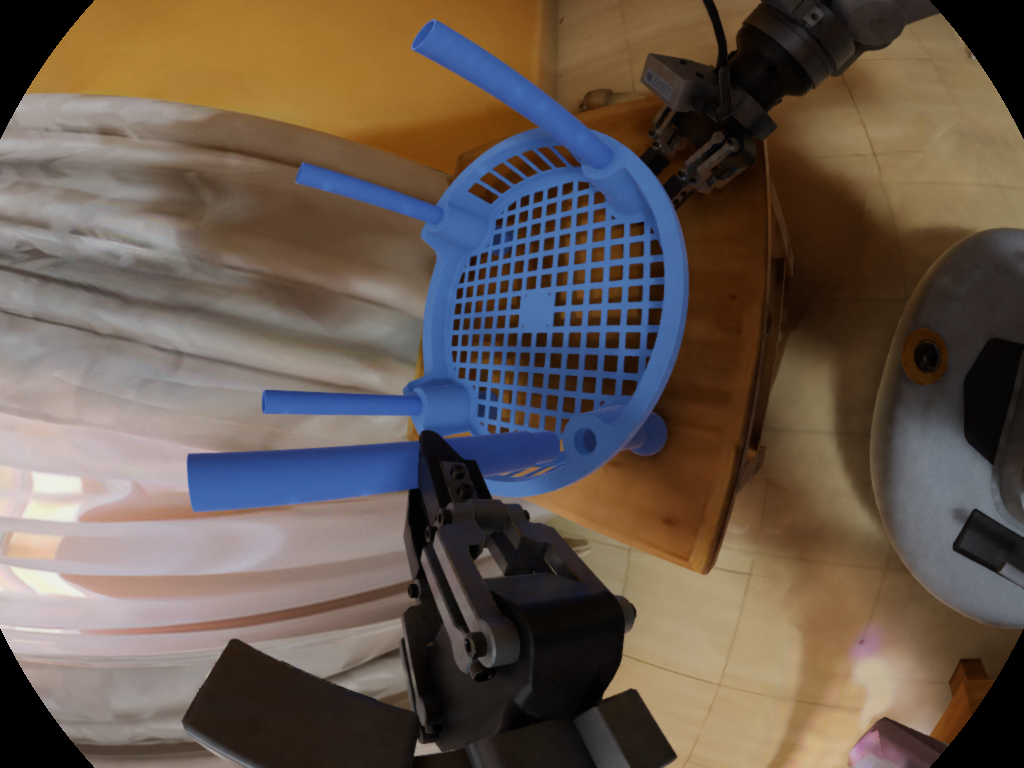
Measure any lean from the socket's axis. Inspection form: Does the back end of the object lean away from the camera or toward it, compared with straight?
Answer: The back end leans 4° away from the camera.
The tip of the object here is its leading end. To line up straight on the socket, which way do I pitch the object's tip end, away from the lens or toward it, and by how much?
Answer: Away from the lens, 4°
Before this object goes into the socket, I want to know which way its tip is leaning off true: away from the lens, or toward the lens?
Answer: Toward the lens
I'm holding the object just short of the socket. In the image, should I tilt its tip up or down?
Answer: Down
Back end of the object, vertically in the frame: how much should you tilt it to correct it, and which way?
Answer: 2°, up
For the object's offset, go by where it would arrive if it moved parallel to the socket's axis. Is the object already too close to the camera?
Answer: Yes
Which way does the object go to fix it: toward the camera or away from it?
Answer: Away from the camera, 5.1 mm.
